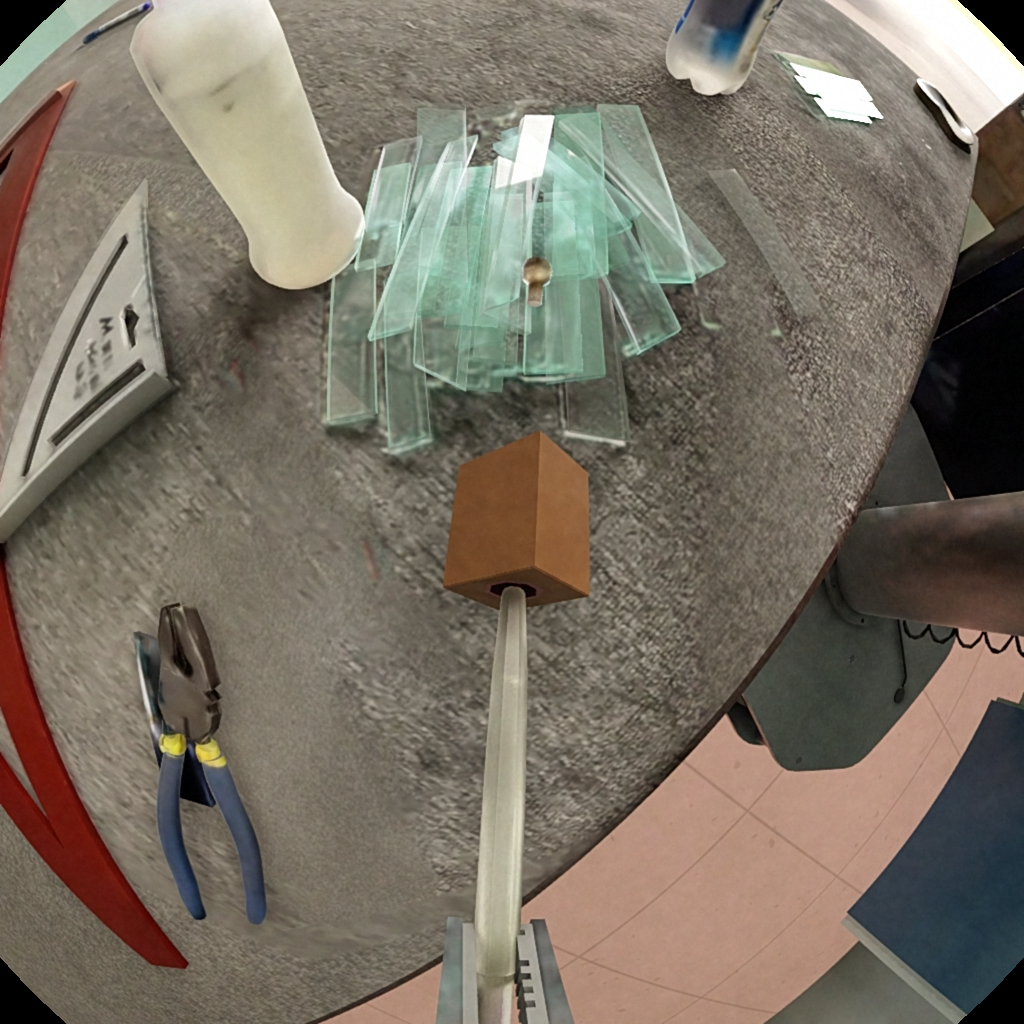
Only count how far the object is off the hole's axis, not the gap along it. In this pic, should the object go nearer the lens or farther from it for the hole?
Farther

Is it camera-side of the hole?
Yes.

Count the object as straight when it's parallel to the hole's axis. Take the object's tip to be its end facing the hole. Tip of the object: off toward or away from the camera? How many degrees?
Away, 10°

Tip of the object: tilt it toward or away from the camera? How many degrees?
Toward, 10°

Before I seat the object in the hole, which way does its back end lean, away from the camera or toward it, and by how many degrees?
Toward the camera, by 10 degrees.
